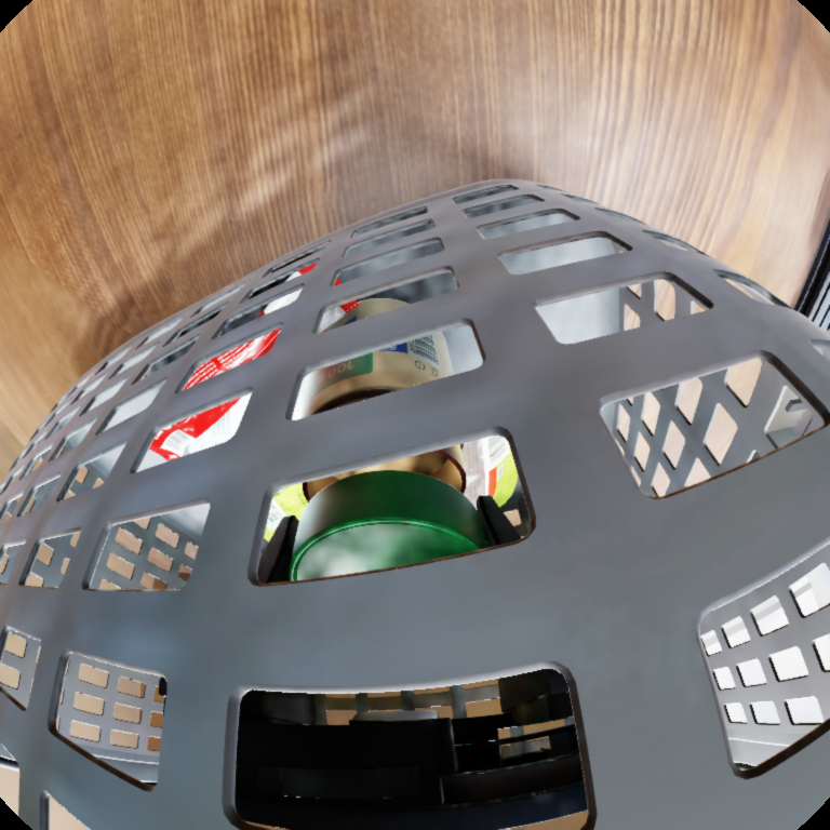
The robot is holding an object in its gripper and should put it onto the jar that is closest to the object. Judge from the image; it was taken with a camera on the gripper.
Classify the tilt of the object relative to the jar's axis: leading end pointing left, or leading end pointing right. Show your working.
Leading end at [390, 543]
10 mm back along its center line: [390, 564]
If it were straight, that would be at [391, 569]
The difference has a component of 1.2 px left
At about 2.95 px/mm, that's 1.2 / 2.95 = 0.4 mm
Its tail end leans asin(0.4 / 10) = 2° that way, so its leading end points right
Answer: right
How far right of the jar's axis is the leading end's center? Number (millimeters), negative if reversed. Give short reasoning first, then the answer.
Leading end at [390, 543], jar at [384, 492]
Gap along the axis ≈ 16.1 mm
Pushed straight on, it lands at [388, 505]
Its miss has a component of 3.2 px right
Scale that way ≈ 2.72 px/mm
Offset = 3.2 / 2.72 = 1.2 mm
Answer: +1.2
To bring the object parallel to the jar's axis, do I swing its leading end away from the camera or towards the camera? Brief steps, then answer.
If it were straight, the object would be seen about 65° from end-on
It's seen about 47° from end-on
Its tail end leans 65 - 47 = 18° towards the camera, so its leading end points away from the camera
Answer: towards
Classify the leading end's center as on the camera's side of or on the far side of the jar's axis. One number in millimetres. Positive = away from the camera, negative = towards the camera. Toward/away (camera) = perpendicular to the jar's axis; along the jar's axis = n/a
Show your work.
Leading end at [390, 543], jar at [384, 492]
Gap along the axis ≈ 16.1 mm
Pushed straight on, it lands at [388, 505]
Its miss has a component of 12.6 px away from the camera
Scale that way ≈ 1.41 px/mm
Offset = 12.6 / 1.41 = 8.9 mm
Answer: +8.9
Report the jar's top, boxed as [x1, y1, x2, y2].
[302, 439, 467, 529]
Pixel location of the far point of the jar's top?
[386, 529]
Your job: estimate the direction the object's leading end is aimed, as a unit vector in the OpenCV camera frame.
[-0.04, -0.47, 0.88]
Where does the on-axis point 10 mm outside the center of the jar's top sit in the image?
[385, 516]
